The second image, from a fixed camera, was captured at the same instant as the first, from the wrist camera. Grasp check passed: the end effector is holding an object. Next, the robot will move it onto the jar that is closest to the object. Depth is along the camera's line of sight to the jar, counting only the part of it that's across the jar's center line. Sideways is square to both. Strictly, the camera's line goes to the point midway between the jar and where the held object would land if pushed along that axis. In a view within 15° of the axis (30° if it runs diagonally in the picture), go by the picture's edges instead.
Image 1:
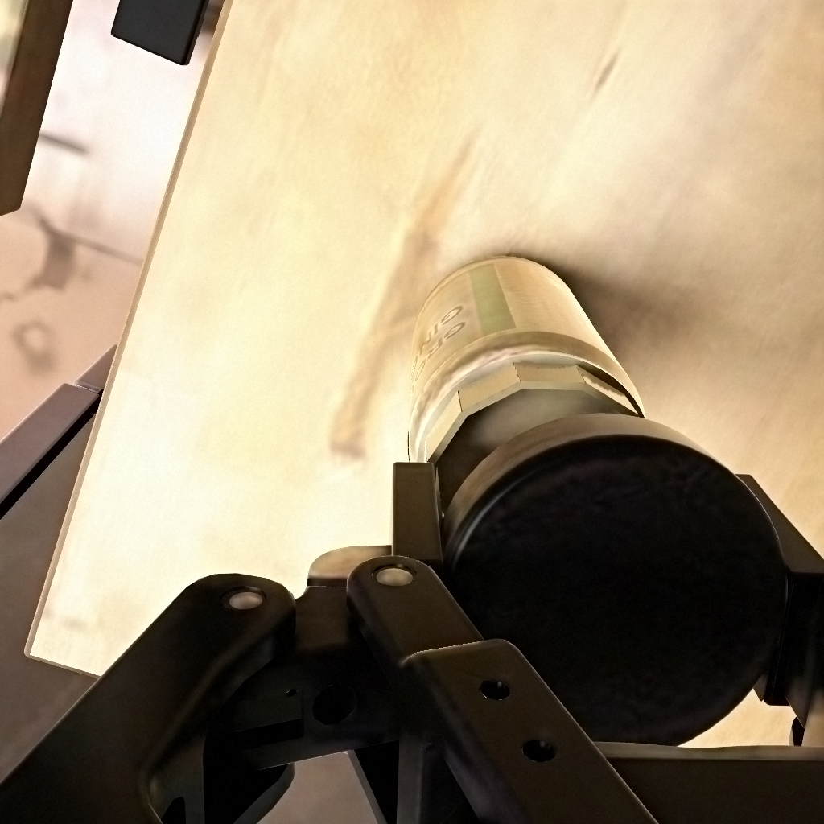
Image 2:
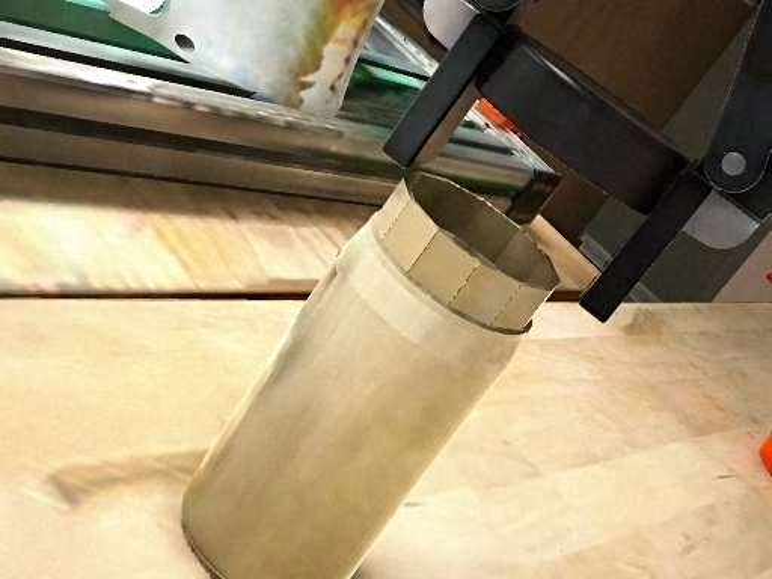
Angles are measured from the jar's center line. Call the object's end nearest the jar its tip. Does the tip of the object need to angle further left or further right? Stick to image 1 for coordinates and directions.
Further right
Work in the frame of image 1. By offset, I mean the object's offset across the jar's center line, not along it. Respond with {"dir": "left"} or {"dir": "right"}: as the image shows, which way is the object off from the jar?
{"dir": "right"}
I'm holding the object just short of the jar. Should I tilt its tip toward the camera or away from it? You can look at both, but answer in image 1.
Toward the camera.
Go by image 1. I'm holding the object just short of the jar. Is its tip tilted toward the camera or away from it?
Away from the camera.
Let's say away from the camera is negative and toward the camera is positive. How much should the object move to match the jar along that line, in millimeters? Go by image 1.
+2 mm
